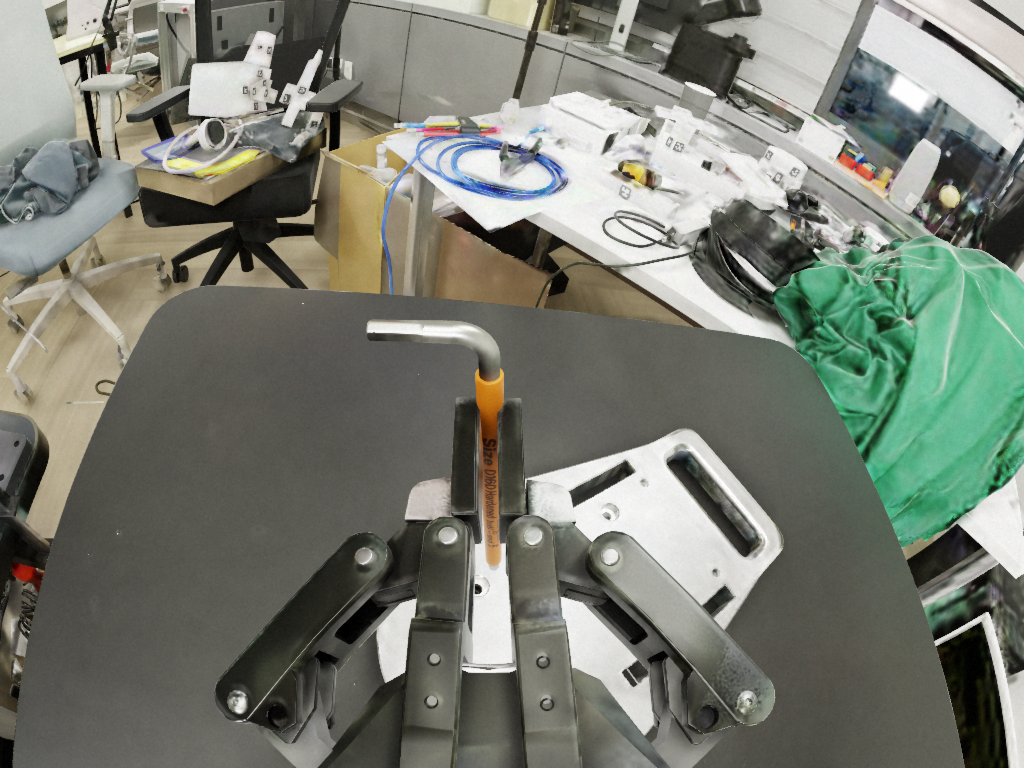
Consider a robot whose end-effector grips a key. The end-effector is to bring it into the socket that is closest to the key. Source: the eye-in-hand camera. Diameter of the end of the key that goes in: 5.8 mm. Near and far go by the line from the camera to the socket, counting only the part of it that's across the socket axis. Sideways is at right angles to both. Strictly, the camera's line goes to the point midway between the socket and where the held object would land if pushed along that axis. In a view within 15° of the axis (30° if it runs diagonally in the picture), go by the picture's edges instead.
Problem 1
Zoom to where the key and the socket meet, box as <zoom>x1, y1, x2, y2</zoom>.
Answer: <zoom>440, 520, 540, 620</zoom>
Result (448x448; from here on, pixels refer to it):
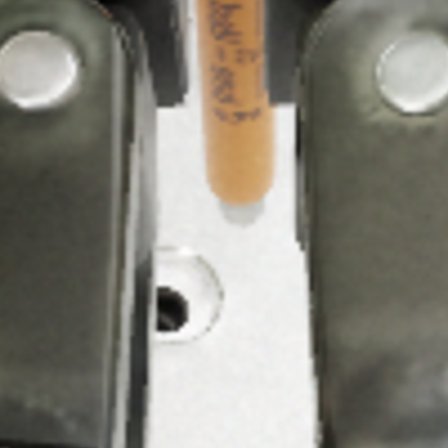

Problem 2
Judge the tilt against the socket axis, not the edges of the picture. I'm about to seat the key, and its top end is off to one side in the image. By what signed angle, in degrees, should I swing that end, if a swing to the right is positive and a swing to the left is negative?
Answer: 9.6°

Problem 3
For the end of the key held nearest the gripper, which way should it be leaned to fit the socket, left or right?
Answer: right

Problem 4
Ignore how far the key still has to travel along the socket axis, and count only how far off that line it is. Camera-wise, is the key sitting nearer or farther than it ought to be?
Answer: farther

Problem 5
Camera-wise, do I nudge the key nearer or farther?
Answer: nearer
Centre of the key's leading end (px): (241, 210)
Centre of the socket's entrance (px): (171, 294)
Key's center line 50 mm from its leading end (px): (235, 20)
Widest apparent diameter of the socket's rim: 96 px
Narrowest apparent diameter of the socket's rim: 88 px
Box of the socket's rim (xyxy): [124, 250, 218, 339]
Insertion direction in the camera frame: [-0.20, 0.65, 0.73]
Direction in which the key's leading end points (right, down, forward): [-0.02, 0.67, 0.74]
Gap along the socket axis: 30 mm
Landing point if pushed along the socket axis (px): (200, 292)
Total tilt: 10.3 degrees
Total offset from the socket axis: 4 mm
